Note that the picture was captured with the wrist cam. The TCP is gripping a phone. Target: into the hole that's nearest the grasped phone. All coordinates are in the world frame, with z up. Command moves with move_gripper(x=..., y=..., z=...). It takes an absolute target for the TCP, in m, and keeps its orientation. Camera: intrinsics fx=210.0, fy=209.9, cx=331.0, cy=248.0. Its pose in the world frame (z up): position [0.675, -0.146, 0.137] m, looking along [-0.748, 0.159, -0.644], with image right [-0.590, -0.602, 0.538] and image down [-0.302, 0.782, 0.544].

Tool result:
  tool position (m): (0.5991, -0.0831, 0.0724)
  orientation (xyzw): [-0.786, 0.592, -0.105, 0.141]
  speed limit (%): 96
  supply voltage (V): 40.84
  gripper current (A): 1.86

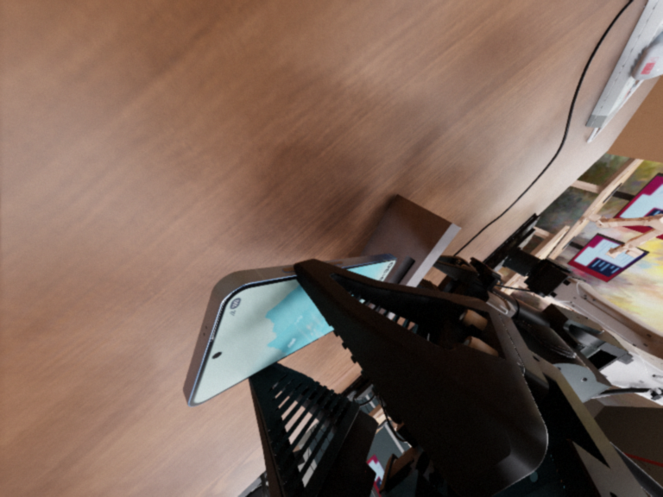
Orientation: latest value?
[-0.786, 0.592, -0.105, 0.141]
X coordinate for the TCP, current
0.5991 m
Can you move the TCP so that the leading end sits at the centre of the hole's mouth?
move_gripper(x=0.5719, y=-0.0883, z=0.0727)
